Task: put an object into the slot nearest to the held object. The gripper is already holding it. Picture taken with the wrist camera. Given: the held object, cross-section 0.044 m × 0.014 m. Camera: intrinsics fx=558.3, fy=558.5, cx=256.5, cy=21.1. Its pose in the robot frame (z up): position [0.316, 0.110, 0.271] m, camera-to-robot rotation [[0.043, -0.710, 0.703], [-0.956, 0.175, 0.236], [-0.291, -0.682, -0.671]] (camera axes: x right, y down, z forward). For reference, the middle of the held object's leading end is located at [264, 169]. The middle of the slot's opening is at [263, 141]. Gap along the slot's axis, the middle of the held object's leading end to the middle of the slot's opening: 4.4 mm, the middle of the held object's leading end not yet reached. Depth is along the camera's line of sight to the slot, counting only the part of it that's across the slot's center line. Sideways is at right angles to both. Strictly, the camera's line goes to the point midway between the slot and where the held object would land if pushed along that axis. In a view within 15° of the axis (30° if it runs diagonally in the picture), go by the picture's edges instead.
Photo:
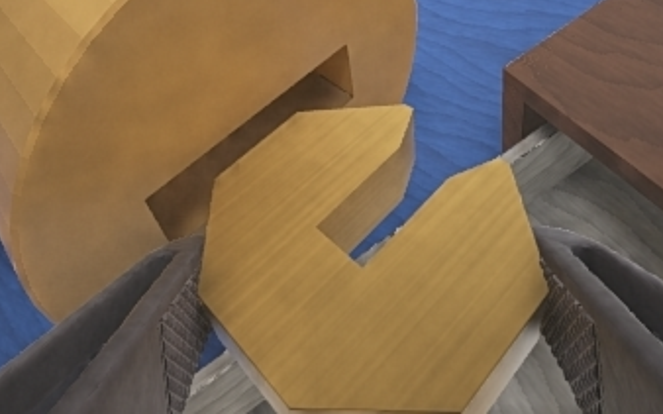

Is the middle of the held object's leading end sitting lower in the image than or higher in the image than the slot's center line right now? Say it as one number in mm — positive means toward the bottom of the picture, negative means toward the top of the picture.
3.4
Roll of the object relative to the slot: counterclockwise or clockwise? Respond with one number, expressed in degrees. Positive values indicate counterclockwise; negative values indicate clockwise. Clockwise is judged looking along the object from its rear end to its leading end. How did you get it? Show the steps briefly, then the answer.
Across its leading end, its midline runs from [216, 209] to [308, 132]
Matched to the slot, that would run from [217, 210] to [308, 131]
So it's rolled about 2° clockwise
=> -2
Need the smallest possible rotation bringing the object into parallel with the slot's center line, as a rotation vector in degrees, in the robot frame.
[1, -1, -2]
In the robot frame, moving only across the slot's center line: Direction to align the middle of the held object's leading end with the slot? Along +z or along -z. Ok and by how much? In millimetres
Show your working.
Move toward the bottom of the picture ≈ -3.4 mm, along [-0.67, 0.72, -0.20]
Move to the far side ≈ 0.7 mm, along [0.14, -0.14, -0.98]
z: -3.4 × -0.2 + 0.7 × -0.98 = 0.0 mm
=> 0.0 mm
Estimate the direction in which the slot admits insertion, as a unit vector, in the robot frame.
[0.73, 0.68, 0.00]
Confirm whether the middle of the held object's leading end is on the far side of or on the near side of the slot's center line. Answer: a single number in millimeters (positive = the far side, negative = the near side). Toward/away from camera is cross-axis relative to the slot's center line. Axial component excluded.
-0.7
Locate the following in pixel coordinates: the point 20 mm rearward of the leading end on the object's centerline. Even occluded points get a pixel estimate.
[352, 243]
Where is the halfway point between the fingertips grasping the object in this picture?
[363, 268]
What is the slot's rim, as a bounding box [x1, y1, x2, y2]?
[144, 43, 354, 248]
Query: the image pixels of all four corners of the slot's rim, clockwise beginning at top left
[144, 200], [347, 43], [354, 97], [172, 248]
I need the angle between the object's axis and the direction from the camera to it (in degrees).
57
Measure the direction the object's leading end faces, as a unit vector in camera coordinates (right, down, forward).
[-0.64, -0.37, 0.67]
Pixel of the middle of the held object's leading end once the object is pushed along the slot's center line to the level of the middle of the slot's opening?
[249, 154]
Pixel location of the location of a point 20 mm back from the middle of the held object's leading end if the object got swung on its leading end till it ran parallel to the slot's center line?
[350, 247]
